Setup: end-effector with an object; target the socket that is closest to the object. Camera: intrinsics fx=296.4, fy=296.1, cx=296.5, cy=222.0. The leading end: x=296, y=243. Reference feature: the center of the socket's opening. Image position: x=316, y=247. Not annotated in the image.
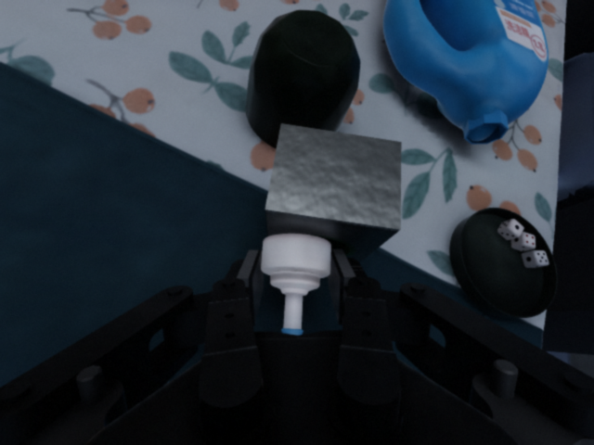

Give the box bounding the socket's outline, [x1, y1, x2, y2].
[282, 236, 350, 256]

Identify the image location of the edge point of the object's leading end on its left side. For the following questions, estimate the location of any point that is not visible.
x=263, y=242

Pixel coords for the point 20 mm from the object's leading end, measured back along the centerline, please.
x=295, y=282

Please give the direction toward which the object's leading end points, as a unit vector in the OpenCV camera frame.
[0.05, -0.94, 0.34]

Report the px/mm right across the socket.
1.8

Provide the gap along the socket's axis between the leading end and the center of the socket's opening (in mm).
2

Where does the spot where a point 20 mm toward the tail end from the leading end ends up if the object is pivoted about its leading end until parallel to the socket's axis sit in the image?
x=291, y=282

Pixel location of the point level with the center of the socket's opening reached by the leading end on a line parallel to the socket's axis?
x=297, y=239

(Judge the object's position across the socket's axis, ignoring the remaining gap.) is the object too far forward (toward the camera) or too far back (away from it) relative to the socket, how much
too far forward, 9 mm

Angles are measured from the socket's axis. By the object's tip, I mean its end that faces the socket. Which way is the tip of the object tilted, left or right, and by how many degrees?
Left, 5 degrees

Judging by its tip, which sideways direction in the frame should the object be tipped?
Right
